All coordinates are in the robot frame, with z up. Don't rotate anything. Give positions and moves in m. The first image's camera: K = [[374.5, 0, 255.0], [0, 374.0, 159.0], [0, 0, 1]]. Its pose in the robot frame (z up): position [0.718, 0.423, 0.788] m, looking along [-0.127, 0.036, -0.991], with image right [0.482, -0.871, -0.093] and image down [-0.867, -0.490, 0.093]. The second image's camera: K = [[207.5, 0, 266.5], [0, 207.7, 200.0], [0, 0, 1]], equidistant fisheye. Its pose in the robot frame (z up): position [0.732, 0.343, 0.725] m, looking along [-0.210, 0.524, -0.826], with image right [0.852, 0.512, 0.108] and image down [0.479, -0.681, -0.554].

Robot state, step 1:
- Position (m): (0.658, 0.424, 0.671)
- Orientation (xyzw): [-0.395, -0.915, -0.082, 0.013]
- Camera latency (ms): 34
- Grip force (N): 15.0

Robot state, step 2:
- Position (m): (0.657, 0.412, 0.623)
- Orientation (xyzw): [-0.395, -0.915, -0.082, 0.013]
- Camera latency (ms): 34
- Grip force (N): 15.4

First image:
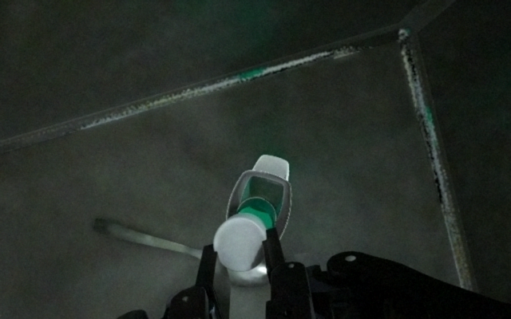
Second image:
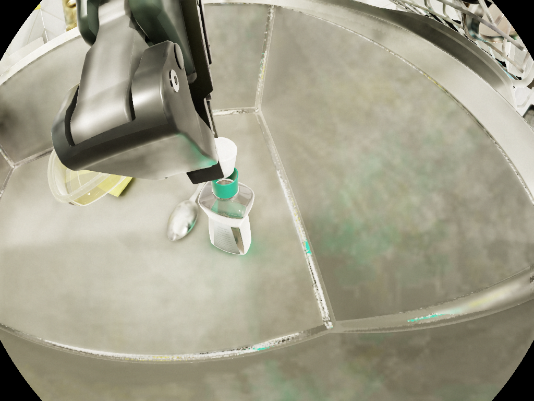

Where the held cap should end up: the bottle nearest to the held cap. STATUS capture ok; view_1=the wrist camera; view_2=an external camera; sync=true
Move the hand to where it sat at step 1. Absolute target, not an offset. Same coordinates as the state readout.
(0.658, 0.424, 0.671)
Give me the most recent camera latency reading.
34 ms
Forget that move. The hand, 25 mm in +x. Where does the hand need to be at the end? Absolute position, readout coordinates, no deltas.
(0.682, 0.412, 0.623)
